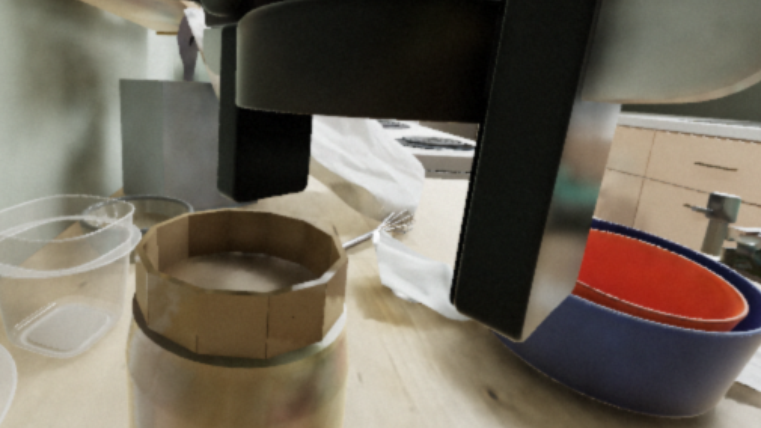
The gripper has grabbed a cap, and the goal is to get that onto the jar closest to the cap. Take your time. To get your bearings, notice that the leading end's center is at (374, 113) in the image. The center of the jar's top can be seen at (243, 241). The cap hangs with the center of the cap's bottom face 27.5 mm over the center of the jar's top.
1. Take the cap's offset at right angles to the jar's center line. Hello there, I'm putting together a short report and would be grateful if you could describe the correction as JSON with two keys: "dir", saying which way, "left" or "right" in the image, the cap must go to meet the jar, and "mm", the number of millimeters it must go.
{"dir": "left", "mm": 22.7}

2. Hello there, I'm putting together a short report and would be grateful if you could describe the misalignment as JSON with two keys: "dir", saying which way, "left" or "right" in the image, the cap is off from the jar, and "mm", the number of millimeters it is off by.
{"dir": "right", "mm": 22.7}

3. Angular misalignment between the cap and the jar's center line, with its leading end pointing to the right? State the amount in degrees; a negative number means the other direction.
0.7

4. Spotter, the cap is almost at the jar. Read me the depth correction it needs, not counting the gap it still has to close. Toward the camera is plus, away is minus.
-4.3 mm
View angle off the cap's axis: 86.2 deg
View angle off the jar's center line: 66.7 deg
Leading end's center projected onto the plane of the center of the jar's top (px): (359, 261)
